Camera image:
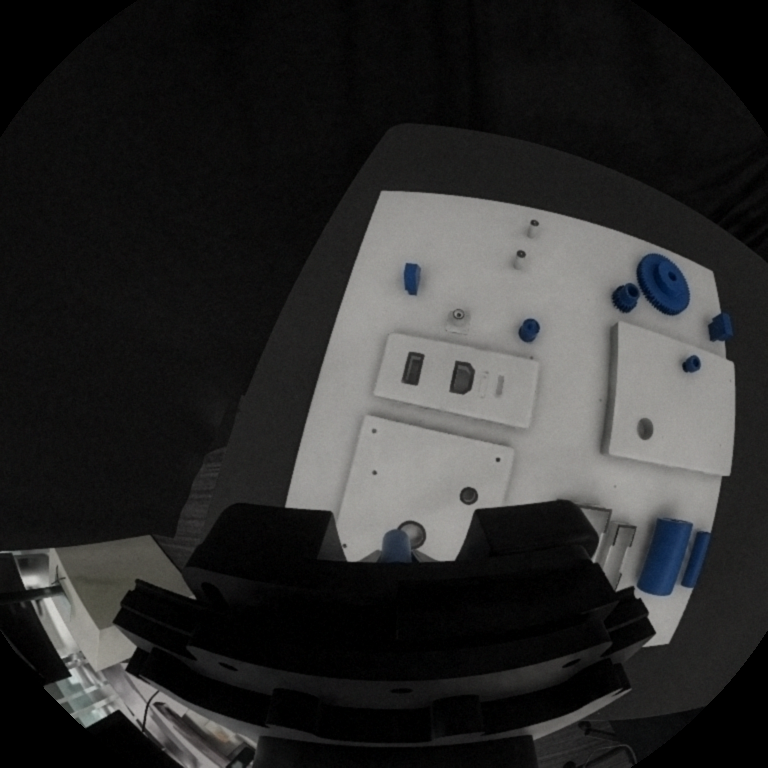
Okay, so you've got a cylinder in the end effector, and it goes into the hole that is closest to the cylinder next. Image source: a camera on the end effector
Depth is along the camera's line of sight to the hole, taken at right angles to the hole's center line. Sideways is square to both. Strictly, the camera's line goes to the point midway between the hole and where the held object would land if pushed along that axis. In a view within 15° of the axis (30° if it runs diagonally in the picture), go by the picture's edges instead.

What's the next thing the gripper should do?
Tilt the cylinder's tail end 11° left, pivoting on its leading end. Shift the cylinder 7 mm right and 3 mm farther from the camera. Then guide it straight in.
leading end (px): (396, 541)
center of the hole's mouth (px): (410, 535)
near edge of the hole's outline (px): (416, 525)
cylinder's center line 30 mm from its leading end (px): (396, 560)
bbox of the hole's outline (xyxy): [398, 524, 422, 546]
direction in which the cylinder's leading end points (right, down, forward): [0.03, 0.15, 0.99]
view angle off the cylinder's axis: 20°

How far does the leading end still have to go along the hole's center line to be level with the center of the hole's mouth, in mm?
Can't tell exactly at this size: roughly 27 to 51 mm. A closer look would help.
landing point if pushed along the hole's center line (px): (404, 527)
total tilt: 11°
